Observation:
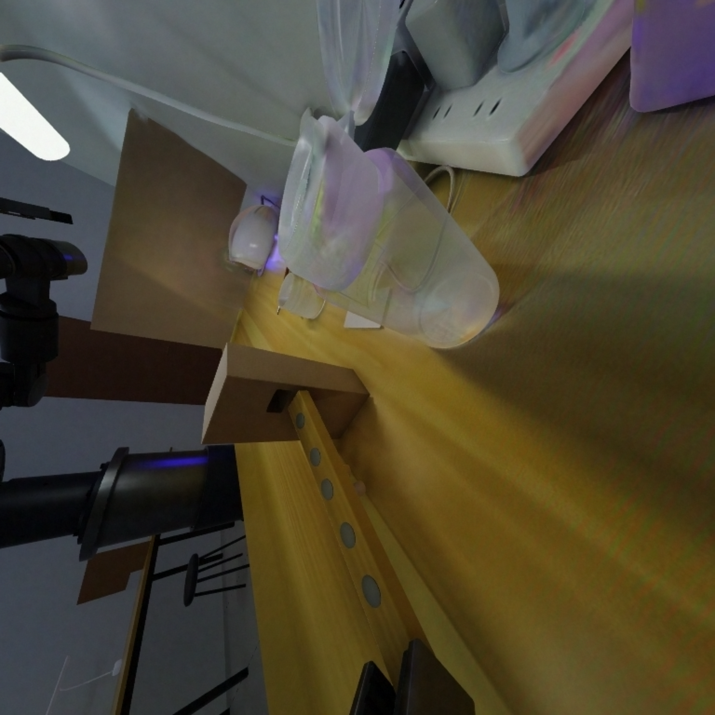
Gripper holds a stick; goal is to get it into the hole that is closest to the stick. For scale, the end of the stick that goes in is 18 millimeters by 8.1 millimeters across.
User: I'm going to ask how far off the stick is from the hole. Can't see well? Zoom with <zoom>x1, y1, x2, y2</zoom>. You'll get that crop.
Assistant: <zoom>220, 340, 390, 510</zoom>
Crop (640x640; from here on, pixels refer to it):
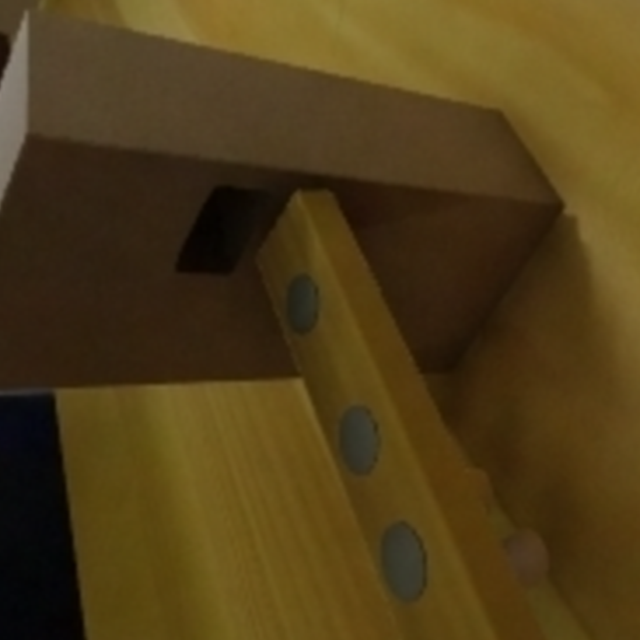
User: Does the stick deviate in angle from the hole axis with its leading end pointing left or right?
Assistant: Left
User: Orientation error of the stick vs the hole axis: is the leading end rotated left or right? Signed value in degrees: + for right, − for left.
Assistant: -4
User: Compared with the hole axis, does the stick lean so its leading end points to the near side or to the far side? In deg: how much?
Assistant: Near side, 8°
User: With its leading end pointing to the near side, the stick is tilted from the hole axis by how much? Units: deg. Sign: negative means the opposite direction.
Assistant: 8
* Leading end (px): (293, 223)
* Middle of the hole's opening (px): (222, 232)
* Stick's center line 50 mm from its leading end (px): (403, 482)
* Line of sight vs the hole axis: 46°
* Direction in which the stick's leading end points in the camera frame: [-0.49, -0.64, 0.59]
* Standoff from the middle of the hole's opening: 3 mm
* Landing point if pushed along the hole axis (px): (289, 212)
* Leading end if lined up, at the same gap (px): (225, 243)
